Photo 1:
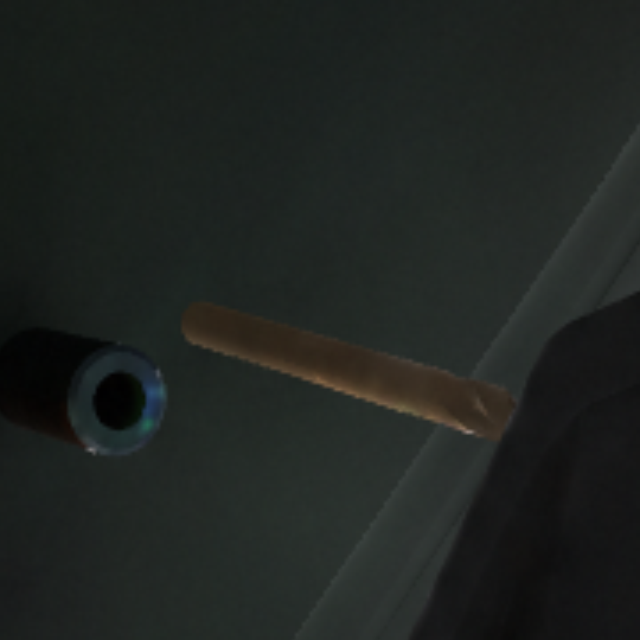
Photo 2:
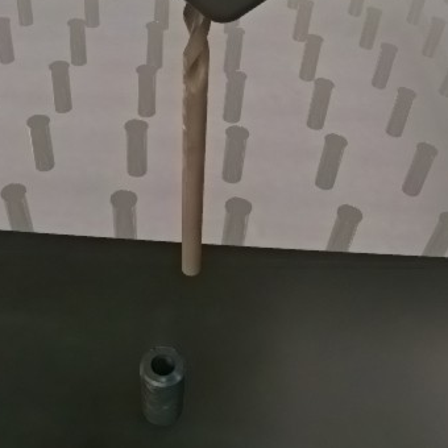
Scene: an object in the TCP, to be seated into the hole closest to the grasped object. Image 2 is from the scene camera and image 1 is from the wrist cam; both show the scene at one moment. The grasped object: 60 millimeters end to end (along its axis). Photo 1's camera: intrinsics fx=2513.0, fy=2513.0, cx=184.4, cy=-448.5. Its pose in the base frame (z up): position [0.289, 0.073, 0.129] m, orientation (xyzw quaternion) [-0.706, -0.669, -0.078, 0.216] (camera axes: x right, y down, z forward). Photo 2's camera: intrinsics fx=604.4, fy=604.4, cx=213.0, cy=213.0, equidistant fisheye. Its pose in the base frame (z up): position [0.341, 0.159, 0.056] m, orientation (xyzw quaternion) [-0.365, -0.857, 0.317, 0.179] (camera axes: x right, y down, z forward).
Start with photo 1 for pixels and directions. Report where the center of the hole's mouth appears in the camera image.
(119, 401)
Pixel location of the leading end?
(198, 321)
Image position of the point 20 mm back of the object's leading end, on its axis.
(367, 374)
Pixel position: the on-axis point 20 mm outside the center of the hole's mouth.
(260, 439)
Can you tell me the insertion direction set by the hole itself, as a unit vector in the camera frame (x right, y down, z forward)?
[-0.40, 0.20, 0.89]
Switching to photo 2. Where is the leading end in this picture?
(191, 269)
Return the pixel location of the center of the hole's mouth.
(162, 365)
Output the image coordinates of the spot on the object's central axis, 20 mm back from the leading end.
(193, 151)
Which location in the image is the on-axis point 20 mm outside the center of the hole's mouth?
(164, 281)
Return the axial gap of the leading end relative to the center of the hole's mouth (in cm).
1.57
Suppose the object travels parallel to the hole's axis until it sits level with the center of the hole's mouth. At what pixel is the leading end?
(186, 334)
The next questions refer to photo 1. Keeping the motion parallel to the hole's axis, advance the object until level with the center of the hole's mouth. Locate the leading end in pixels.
(94, 303)
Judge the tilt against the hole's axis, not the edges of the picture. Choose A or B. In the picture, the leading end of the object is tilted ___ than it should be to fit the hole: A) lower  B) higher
B
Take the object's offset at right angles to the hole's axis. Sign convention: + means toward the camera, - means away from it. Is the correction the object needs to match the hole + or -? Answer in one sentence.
The correction is -.
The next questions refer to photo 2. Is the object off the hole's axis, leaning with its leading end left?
no
